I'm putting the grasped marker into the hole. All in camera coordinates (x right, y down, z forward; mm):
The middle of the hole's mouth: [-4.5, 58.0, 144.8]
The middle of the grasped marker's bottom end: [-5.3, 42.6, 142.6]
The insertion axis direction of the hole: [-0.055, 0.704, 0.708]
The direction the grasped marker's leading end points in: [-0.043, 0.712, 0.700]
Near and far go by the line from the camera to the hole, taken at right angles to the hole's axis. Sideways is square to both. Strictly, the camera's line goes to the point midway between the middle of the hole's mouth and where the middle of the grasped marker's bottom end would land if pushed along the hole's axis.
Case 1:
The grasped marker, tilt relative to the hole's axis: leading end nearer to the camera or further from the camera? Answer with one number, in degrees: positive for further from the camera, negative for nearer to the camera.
-1

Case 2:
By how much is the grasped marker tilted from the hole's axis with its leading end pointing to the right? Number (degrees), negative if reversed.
1

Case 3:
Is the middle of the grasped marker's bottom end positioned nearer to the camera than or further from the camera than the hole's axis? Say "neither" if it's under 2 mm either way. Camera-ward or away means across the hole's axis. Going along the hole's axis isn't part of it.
further

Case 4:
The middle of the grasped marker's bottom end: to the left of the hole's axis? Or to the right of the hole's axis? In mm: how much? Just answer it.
left, 2 mm
